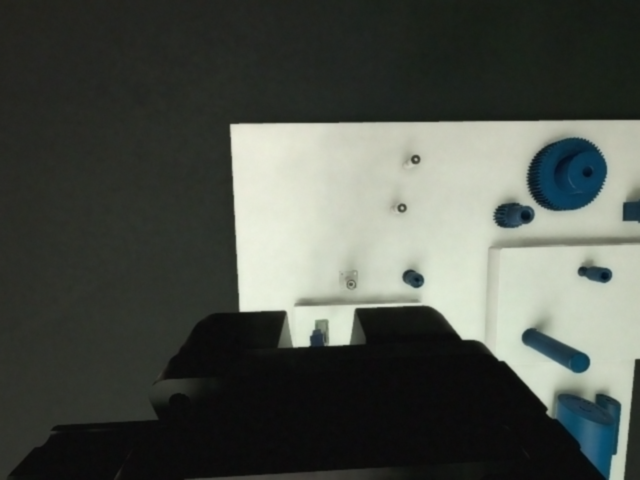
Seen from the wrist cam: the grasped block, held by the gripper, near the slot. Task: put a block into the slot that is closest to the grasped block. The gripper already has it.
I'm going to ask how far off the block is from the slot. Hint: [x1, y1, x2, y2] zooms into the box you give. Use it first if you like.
[270, 270, 370, 370]
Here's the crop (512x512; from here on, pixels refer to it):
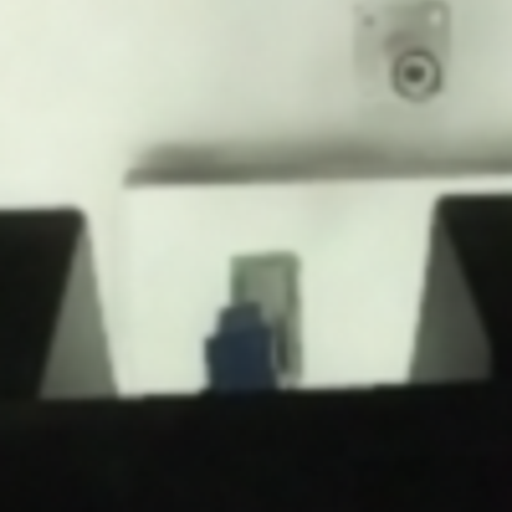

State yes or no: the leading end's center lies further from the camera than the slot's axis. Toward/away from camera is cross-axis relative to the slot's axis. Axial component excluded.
no

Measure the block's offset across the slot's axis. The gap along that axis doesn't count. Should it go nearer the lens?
No
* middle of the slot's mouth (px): (266, 319)
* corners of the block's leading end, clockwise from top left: (217, 309), (259, 301), (281, 419), (238, 426)

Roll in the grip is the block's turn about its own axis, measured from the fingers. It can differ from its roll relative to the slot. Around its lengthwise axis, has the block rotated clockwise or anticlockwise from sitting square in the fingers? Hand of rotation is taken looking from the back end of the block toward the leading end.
anticlockwise
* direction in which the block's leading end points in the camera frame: [-0.02, -0.06, 1.00]

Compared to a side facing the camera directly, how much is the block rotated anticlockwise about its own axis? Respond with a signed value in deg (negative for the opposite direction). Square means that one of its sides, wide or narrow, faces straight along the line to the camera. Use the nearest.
8
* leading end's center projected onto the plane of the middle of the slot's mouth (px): (245, 271)
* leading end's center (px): (249, 364)
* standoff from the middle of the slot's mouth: 0.030 m
